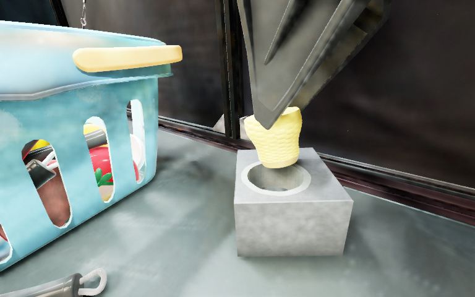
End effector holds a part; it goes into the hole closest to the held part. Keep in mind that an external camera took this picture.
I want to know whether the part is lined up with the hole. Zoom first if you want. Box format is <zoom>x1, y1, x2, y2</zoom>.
<zoom>210, 110, 310, 210</zoom>
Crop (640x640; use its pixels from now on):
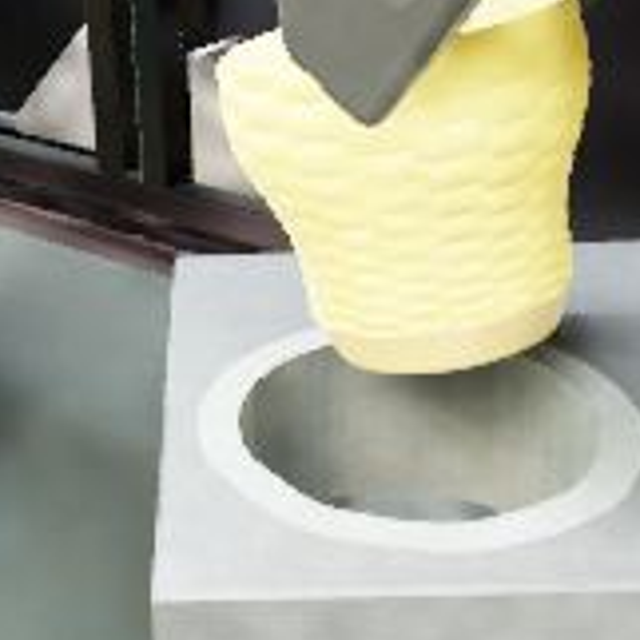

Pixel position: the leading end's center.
(448, 330)

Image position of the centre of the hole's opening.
(415, 417)

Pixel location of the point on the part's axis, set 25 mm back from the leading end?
(407, 114)

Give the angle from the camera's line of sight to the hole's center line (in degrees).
59°

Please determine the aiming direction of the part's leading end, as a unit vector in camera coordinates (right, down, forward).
[0.23, 0.94, 0.26]

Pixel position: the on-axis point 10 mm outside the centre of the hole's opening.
(418, 332)

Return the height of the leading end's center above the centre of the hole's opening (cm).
0.40 cm

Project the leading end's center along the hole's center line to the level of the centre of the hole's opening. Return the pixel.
(447, 361)

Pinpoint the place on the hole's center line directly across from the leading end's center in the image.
(416, 384)

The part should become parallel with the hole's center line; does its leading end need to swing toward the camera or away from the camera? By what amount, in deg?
Away, 6°

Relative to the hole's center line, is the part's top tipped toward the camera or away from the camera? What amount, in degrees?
Away, 6°

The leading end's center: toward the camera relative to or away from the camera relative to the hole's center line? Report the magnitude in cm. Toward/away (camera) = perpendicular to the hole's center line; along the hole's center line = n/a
Away, 1.28 cm

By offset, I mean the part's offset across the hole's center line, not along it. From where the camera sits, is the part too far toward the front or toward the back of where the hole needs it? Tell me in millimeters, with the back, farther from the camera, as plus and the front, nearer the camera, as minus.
+12.8 mm

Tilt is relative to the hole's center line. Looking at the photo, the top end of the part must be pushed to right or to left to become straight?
right

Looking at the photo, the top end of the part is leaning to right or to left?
left

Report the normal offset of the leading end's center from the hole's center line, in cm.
1.31 cm
